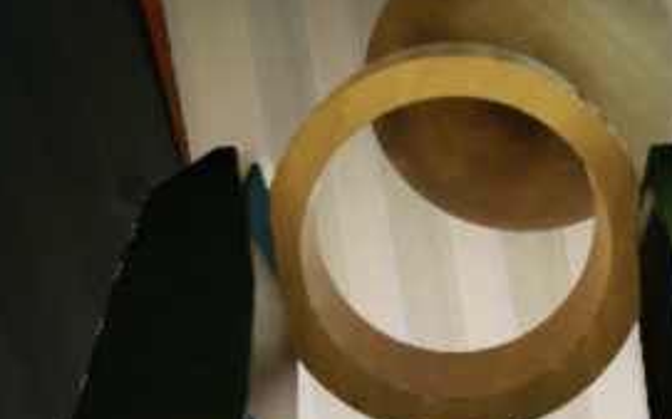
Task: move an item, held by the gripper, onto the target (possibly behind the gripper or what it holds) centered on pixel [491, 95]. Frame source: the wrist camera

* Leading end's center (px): (455, 217)
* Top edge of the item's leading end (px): (455, 41)
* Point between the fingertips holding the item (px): (448, 162)

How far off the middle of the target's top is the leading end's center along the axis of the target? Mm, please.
Unclear from nearly end-on: roughly 0 to 9 mm. A look from the side would settle it.
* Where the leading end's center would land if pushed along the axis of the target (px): (463, 209)

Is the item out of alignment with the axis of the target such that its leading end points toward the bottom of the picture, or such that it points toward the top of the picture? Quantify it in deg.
0°

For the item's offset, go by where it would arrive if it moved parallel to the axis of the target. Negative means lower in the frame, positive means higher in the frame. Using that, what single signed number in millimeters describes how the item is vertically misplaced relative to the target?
-14 mm

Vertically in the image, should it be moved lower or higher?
Higher

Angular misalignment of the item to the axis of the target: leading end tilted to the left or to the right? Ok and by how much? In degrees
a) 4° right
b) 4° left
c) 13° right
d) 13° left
d

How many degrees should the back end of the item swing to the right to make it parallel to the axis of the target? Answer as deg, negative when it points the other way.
-13
